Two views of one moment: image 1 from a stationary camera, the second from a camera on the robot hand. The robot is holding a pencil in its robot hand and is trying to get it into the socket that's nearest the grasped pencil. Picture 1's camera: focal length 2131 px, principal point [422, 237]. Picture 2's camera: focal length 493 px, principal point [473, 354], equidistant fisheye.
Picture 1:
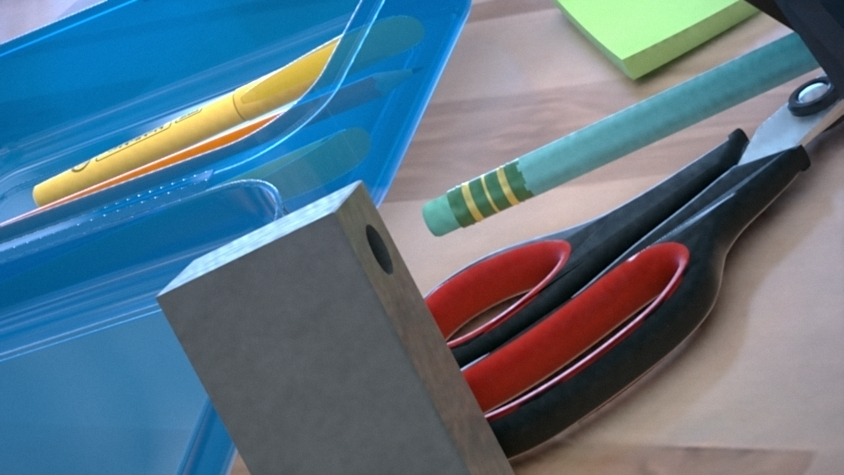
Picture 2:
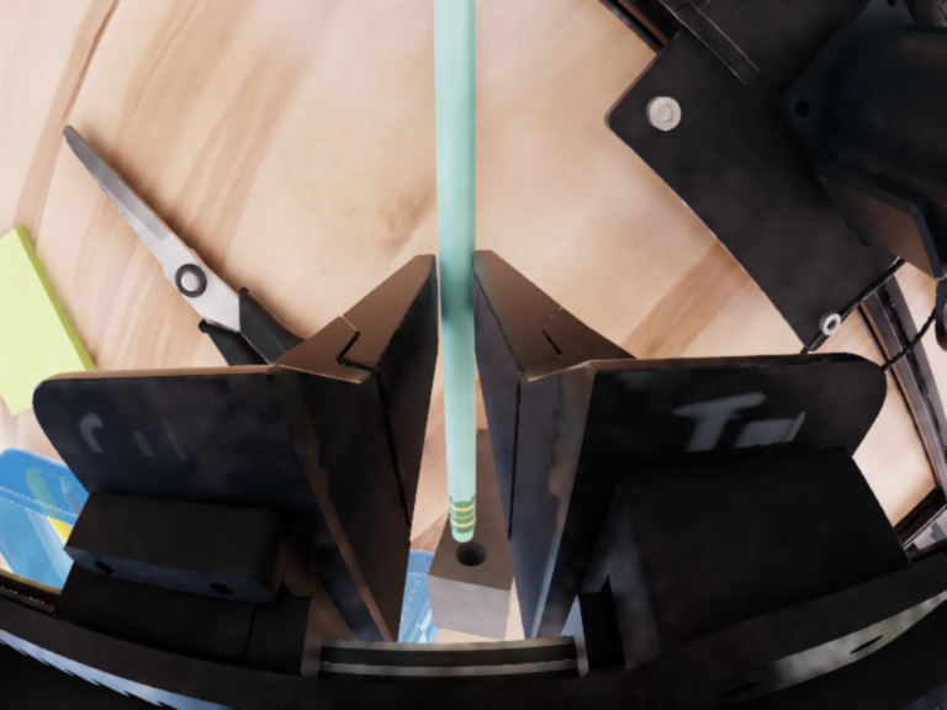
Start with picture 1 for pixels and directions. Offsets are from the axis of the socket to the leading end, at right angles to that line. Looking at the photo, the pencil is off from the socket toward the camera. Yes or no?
No
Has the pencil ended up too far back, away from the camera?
Yes
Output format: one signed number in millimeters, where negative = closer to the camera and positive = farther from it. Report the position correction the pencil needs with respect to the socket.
-2.4
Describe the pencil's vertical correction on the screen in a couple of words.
Move it down
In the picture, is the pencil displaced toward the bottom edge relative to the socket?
No
